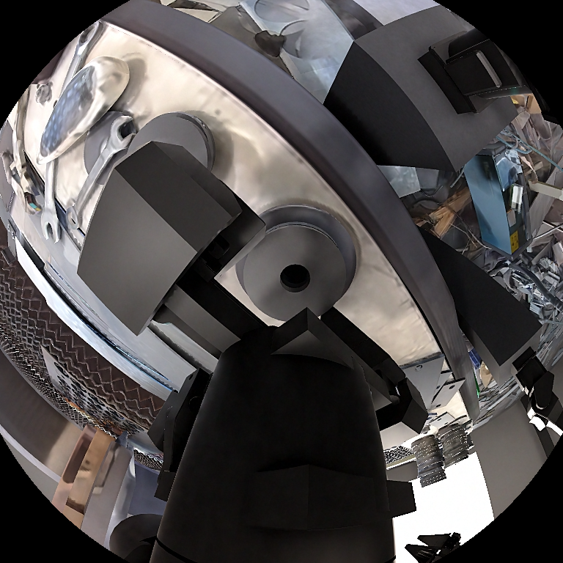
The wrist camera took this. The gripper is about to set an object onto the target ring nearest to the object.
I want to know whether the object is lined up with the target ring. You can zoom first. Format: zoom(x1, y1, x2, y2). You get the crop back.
zoom(180, 150, 380, 350)
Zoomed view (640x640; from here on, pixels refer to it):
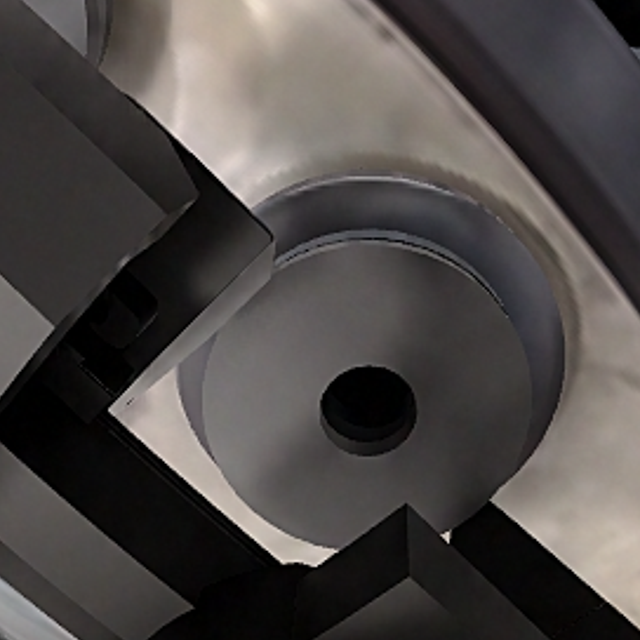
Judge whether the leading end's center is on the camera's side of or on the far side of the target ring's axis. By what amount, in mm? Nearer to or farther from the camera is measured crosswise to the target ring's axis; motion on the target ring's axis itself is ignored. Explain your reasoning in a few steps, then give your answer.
Leading end at (367, 399), target ring at (369, 388)
Gap along the axis ≈ 6.7 mm
Pushed straight on, it lands at (367, 386)
Its miss has a component of 1.6 px towards the camera
Scale that way ≈ 3.73 px/mm
Offset = 1.6 / 3.73 = 0.4 mm
Final answer: Camera's side, 0.4 mm
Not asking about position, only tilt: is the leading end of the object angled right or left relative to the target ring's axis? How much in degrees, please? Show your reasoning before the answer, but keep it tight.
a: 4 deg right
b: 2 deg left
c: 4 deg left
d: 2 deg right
Leading end at (367, 399)
10 mm back along its center line: (368, 416)
If it were straight, that would be at (366, 421)
The difference has a component of 1.8 px right
At about 4.58 px/mm, that's 1.8 / 4.58 = 0.4 mm
Its tail end leans asin(0.4 / 10) = 2° that way, so its leading end points left
Final answer: b
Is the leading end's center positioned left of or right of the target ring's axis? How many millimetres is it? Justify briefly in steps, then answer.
Leading end at (367, 399), target ring at (369, 388)
Gap along the axis ≈ 6.7 mm
Pushed straight on, it lands at (367, 386)
Its miss has a component of 2.2 px left
Scale that way ≈ 4.18 px/mm
Offset = 2.2 / 4.18 = 0.5 mm
Final answer: Left, 0.5 mm
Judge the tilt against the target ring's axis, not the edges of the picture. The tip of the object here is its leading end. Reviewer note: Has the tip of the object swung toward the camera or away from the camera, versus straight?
The tip has swung 6° away from the camera.
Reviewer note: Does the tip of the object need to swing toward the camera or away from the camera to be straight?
The tip needs to swing 6° toward the camera.
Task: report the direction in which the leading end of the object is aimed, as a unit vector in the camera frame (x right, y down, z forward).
[0.02, -0.40, 0.92]
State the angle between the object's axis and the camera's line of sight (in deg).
22 deg
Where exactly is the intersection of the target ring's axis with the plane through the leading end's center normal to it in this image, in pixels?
(369, 401)
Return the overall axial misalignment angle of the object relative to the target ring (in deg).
6 deg
